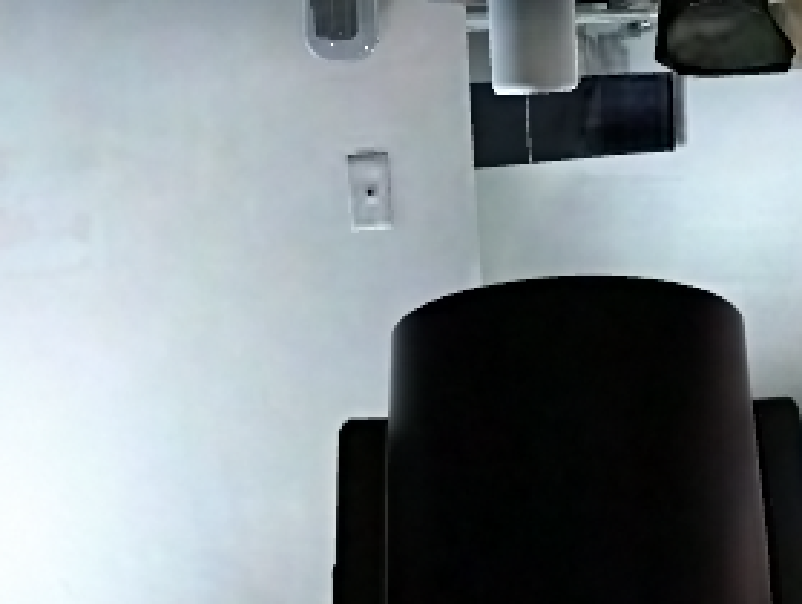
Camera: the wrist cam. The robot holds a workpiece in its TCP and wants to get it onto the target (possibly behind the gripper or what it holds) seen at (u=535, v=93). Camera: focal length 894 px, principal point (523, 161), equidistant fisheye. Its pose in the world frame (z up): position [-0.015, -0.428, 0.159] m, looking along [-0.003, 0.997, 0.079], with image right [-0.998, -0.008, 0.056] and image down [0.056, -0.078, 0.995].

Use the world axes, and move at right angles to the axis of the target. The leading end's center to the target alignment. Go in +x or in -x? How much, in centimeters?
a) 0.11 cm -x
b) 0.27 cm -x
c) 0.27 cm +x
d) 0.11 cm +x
c

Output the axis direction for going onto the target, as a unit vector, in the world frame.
[0.00, 0.00, -1.00]

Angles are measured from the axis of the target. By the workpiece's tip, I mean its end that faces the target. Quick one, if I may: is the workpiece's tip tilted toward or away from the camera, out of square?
Away

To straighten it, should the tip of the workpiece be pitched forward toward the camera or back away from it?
The tip should be pitched forward toward the camera.

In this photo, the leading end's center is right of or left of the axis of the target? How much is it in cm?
Right, 0.26 cm

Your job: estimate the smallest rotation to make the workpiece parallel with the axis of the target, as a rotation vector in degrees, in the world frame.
[-34, -2, 0]

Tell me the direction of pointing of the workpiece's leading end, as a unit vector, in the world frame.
[-0.03, 0.56, -0.83]

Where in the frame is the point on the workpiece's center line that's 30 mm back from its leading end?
(575, 546)

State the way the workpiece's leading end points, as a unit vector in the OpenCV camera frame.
[-0.02, -0.87, 0.49]

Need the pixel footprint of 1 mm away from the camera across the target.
0.1

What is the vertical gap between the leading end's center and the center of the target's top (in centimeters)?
3.61 cm

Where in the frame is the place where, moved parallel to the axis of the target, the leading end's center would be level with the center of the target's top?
(554, 91)
